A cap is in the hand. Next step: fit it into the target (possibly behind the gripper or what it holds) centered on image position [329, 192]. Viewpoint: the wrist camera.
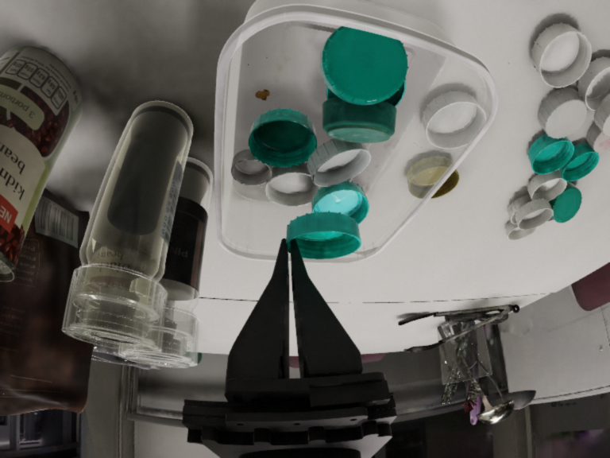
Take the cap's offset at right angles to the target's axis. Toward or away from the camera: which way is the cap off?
Away from the camera
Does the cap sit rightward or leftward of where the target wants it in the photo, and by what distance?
Leftward, 5.4 mm
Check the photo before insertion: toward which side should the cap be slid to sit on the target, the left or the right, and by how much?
The right, 5.4 mm
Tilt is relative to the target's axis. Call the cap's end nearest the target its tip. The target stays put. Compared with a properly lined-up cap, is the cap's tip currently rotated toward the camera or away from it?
The tip is rotated 5.1° toward the camera.
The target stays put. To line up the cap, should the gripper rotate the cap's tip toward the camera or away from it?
Rotate the tip 5.1° away from the camera.
